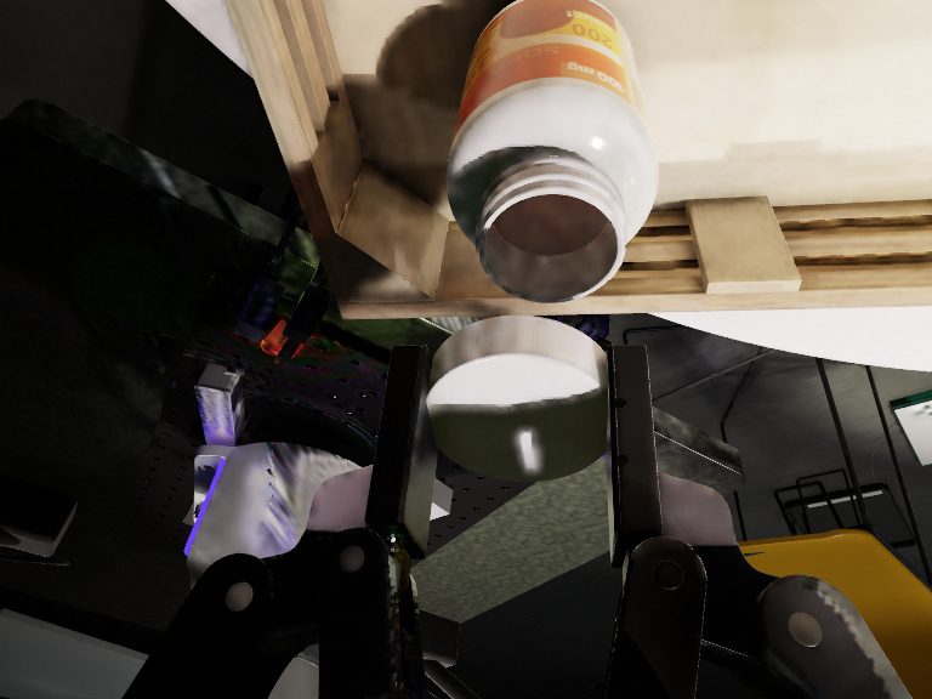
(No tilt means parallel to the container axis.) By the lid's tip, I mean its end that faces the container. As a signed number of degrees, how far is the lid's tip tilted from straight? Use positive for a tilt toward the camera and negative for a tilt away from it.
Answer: -4°

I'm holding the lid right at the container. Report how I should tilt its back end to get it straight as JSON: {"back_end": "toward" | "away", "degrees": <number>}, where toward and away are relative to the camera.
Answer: {"back_end": "away", "degrees": 4}

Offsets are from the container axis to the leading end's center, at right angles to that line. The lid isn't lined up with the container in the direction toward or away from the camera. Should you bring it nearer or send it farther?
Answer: Nearer

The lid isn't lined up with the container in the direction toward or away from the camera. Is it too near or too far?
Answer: Too far

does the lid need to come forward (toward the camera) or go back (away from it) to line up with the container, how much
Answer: forward, 9.2 mm

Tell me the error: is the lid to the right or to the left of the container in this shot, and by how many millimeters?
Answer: To the left, 6.1 millimeters

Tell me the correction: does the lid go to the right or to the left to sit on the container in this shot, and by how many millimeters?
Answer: To the right, 6.1 millimeters

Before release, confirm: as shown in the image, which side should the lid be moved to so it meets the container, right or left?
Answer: Right
